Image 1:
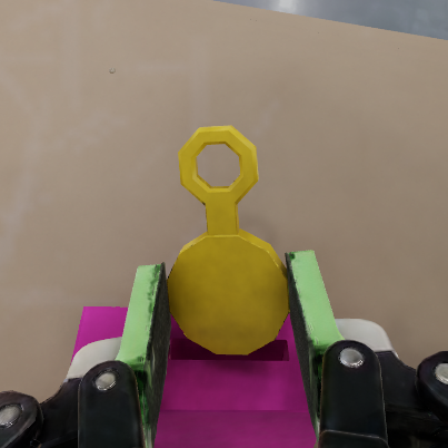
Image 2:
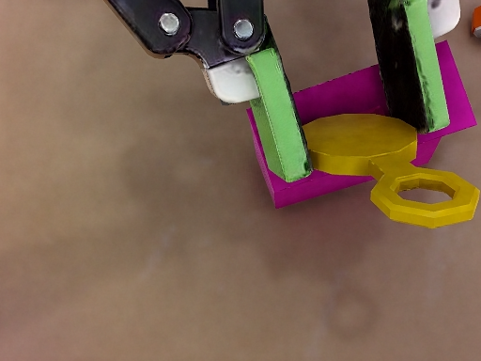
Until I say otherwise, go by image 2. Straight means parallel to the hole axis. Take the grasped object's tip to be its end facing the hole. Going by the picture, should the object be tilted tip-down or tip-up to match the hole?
tip-down
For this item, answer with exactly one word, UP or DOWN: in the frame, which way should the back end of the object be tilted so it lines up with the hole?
UP
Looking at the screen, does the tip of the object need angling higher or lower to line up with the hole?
Lower
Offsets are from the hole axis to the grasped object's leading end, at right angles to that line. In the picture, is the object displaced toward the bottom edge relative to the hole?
No
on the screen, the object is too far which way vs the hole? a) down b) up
b
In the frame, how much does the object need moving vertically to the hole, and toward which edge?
1.9 mm, toward the bottom edge
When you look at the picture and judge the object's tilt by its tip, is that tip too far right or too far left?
The tip is too far left.
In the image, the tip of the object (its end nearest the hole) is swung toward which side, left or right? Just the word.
left
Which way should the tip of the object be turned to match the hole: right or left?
Right
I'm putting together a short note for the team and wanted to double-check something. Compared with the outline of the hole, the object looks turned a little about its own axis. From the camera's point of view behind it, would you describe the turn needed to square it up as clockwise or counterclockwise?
Counterclockwise
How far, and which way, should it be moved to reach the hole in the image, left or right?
1.4 mm right
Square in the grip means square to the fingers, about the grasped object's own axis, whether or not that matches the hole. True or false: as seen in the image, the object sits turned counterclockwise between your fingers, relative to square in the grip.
False
